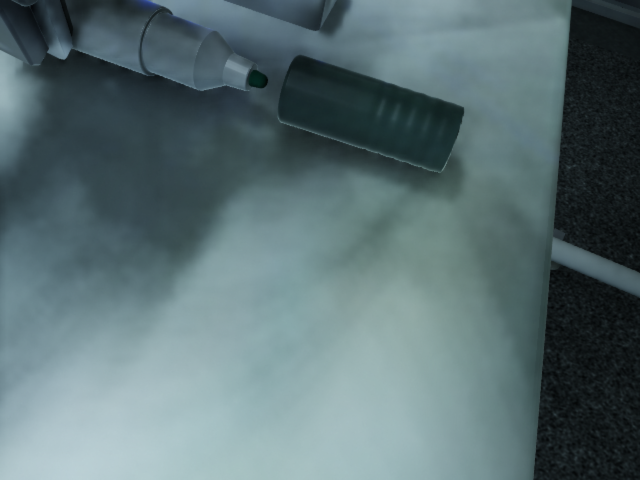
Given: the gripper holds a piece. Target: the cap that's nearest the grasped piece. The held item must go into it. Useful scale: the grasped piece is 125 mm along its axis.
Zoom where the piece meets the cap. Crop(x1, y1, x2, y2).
crop(140, 0, 340, 200)
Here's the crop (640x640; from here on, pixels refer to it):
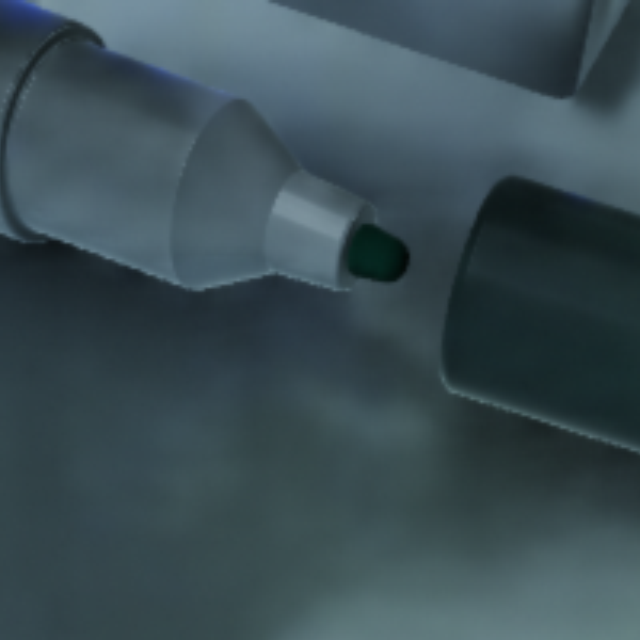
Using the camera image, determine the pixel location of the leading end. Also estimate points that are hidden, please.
[405, 265]
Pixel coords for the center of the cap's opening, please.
[476, 282]
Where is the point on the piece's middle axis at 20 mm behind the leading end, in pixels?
[174, 179]
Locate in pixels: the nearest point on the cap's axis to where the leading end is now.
[413, 262]
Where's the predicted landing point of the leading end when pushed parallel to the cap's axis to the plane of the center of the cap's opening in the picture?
[469, 286]
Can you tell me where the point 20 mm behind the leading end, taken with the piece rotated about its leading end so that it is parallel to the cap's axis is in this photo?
[163, 187]
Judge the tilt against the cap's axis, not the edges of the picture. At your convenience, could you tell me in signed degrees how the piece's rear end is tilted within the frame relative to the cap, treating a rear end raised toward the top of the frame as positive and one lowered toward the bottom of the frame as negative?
+2.5°
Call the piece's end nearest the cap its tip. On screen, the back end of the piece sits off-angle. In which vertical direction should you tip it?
Down
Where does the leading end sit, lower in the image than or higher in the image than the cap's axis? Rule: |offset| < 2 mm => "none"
none
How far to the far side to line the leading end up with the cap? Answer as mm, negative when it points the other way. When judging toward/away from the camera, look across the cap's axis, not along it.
2.1
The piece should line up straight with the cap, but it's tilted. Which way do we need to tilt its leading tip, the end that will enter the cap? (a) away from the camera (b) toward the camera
a
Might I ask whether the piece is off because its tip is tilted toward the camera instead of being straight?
Yes
